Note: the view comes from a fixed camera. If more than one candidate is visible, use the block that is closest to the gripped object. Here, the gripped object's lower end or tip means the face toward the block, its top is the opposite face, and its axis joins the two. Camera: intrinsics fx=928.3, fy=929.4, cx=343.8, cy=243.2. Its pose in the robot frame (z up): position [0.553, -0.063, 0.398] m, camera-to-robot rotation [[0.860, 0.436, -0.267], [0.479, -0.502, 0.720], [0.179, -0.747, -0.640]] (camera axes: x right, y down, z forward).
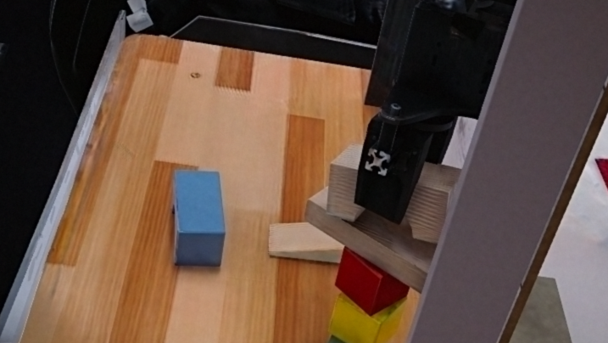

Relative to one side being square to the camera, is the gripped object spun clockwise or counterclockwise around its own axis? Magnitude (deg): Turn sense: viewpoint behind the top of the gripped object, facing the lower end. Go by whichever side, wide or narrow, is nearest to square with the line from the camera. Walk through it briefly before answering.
Across its lower end, its midline runs from (336, 203) to (449, 233)
Square to the camera, that would run from (332, 211) to (452, 225)
So it's rolled about 16° clockwise
=> Clockwise, 16 degrees
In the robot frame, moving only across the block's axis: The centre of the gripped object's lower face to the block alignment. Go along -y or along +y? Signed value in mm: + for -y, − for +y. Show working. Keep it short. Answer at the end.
Move right ≈ 1.8 mm, along [0.96, 0.29, 0.00]
Move farther from the camera ≈ 0.5 mm, along [-0.29, 0.96, 0.00]
y: 1.8 × 0.29 + 0.5 × 0.96 = 1.0 mm
=> -1.0
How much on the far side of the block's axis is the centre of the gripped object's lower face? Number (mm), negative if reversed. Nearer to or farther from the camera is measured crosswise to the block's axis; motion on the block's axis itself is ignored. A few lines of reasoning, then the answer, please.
Lower end at (392, 218), block at (392, 229)
Gap along the axis ≈ 7.1 mm
Pushed straight on, it lands at (389, 228)
Its miss has a component of 0.6 px closer to the camera
Scale that way ≈ 1.21 px/mm
Offset = 0.6 / 1.21 = 0.5 mm
=> -0.5
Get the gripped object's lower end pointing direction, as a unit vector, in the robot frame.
[0.18, -0.12, -0.98]
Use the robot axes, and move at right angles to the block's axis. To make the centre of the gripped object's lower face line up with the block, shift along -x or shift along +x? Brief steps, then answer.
Move right ≈ 1.8 mm, along [0.96, 0.29, 0.00]
Move farther from the camera ≈ 0.5 mm, along [-0.29, 0.96, 0.00]
x: 1.8 × 0.96 + 0.5 × -0.29 = 1.6 mm
=> +x
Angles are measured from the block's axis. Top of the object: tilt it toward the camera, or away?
Toward
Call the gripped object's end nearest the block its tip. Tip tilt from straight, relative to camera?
9° toward the camera.
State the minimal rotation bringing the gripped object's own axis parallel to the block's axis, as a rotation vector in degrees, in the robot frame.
[7, 10, 0]
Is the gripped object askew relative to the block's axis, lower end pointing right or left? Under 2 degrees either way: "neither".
Right
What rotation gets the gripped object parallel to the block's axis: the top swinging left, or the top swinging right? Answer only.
Right
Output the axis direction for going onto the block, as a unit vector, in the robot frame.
[0.00, 0.00, -1.00]
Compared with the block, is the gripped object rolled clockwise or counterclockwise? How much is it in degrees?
Counterclockwise, 13 degrees
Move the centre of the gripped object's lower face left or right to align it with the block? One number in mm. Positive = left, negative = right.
-1.8
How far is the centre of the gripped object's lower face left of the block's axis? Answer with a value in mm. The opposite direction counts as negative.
1.8
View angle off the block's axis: 52 degrees
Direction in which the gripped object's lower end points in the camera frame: [-0.08, 0.87, 0.49]
